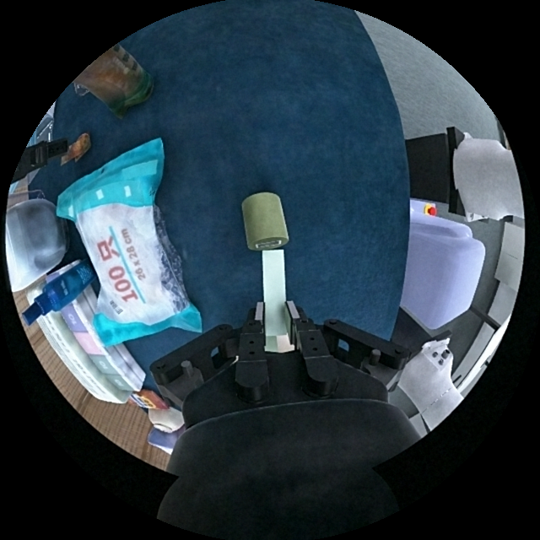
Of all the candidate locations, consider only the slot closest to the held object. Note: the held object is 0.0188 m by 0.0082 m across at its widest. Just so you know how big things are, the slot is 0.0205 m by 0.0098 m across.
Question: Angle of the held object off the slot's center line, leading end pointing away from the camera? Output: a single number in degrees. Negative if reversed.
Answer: -0.4
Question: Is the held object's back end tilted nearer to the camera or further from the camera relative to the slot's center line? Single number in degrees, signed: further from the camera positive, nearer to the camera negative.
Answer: 0.4
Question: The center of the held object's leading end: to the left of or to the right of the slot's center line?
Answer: Right
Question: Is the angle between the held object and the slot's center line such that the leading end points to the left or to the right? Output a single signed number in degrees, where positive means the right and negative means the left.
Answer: 7.8
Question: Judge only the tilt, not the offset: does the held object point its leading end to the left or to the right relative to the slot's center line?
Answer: Right
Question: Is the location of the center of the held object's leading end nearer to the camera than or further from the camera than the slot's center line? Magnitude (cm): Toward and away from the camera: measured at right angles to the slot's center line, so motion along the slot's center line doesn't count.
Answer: Unclear from this view: somewhere between 0.80 cm nearer and 0.70 cm further. A closer look or another angle would help.
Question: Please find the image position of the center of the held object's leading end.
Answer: (272, 251)
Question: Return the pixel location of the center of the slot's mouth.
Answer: (268, 244)
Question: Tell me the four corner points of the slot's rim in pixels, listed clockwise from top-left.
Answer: (257, 244), (279, 240), (278, 243), (258, 247)
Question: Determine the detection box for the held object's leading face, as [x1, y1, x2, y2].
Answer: [262, 249, 283, 252]
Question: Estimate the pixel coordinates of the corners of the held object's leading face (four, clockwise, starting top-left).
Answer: (262, 250), (283, 249), (282, 252), (262, 252)
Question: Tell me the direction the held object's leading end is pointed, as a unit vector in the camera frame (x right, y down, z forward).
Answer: [-0.04, -0.99, 0.14]
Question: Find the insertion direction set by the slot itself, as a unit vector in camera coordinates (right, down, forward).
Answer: [-0.17, -0.97, 0.15]
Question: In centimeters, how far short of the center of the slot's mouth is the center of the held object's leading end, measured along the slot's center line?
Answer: 0.86 cm
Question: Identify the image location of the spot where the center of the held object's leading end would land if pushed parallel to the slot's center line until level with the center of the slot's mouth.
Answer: (271, 242)
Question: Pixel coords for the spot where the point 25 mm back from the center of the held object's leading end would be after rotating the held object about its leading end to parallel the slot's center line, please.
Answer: (277, 277)
